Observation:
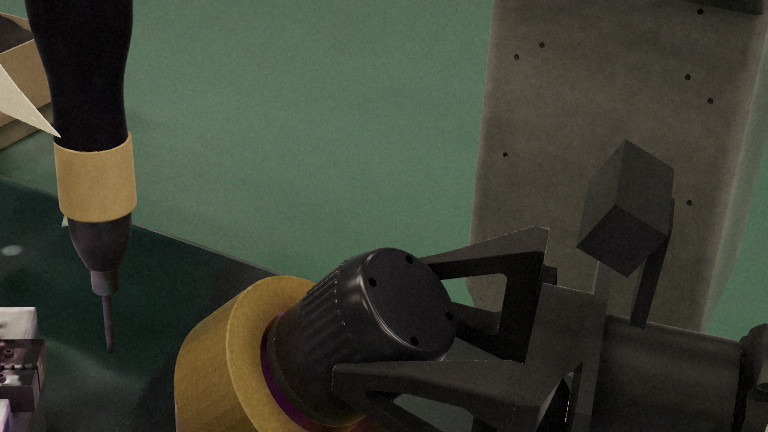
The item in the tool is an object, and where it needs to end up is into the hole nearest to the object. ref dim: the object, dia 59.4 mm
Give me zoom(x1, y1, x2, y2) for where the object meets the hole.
zoom(180, 192, 420, 432)
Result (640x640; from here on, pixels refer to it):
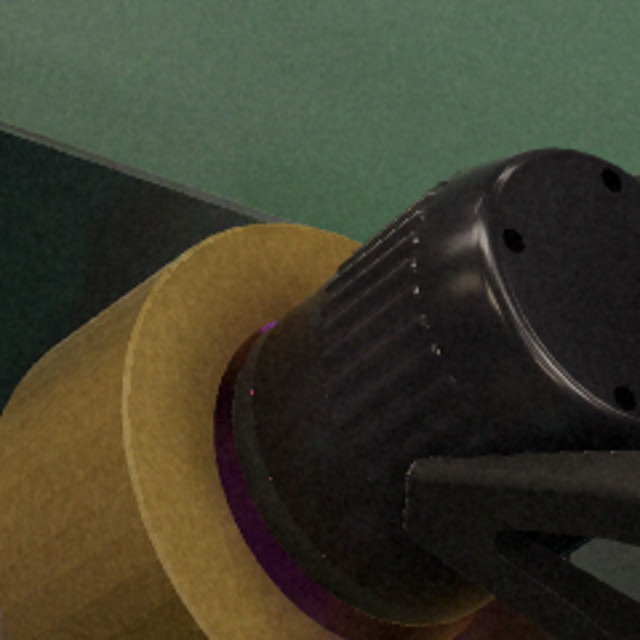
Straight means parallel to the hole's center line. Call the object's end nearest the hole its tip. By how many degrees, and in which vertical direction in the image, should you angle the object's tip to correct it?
3° up
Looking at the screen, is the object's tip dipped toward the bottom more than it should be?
Yes
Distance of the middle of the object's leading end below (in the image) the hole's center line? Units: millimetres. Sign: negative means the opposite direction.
-1
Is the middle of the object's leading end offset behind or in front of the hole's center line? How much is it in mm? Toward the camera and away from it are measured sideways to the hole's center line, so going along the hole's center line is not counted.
1 mm behind
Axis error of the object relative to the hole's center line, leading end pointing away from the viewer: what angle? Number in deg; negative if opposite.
1
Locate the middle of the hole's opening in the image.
[360, 480]
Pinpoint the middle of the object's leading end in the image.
[370, 469]
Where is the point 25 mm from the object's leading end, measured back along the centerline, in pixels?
[462, 401]
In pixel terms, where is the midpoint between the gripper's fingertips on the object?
[457, 359]
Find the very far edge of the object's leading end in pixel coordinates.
[468, 408]
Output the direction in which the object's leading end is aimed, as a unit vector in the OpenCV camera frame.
[-0.62, 0.51, 0.59]
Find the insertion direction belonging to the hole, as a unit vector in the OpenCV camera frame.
[-0.66, 0.47, 0.59]
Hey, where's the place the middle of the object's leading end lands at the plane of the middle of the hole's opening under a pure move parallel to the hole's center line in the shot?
[362, 474]
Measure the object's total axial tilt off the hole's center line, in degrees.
3
